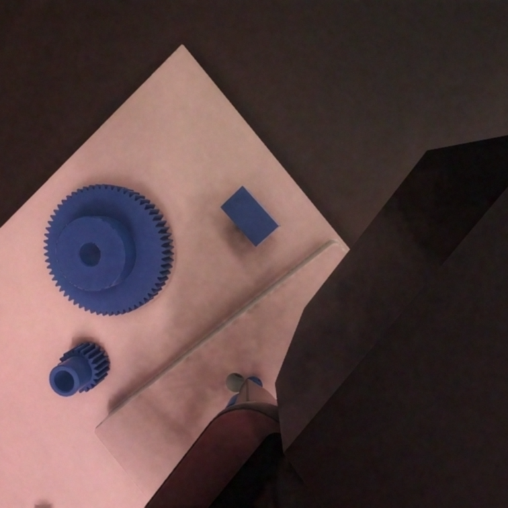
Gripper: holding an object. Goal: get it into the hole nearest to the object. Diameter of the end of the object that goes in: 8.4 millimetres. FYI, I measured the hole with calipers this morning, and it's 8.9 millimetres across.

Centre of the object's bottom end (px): (253, 385)
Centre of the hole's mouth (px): (235, 382)
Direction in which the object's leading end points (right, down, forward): [0.17, -0.06, 0.98]
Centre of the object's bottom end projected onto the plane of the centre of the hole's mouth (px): (253, 383)
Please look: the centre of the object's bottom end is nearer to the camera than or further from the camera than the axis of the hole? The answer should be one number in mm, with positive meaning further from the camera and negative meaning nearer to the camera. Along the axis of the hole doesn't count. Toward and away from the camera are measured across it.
-3.0
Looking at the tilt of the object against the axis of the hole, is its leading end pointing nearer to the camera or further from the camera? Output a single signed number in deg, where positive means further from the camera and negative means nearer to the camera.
+2
